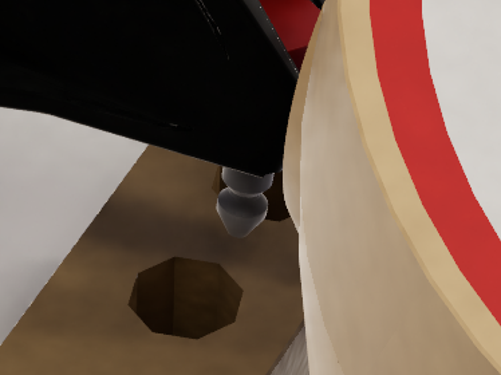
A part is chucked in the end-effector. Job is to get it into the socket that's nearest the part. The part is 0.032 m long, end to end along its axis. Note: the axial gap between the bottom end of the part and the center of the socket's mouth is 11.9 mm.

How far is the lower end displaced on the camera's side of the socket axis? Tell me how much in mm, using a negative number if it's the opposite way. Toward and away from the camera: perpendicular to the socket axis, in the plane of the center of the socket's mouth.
0.6

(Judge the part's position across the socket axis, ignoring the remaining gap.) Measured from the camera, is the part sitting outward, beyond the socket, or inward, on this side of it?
Inward

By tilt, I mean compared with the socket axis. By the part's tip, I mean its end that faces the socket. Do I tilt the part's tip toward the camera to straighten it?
No.

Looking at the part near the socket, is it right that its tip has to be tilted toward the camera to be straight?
No

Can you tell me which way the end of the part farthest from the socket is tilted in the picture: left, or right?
Right

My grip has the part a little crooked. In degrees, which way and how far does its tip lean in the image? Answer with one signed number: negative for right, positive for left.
7°

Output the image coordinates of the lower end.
[237, 233]

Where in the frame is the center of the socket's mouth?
[185, 297]

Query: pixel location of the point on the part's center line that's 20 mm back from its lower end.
[261, 97]

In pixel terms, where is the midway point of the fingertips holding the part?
[326, 40]

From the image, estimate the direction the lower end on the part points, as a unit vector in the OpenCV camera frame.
[-0.16, 0.78, 0.60]

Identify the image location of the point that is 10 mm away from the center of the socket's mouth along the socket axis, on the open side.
[187, 239]

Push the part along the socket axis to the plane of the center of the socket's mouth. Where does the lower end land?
[234, 302]

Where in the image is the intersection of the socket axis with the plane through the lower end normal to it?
[187, 227]
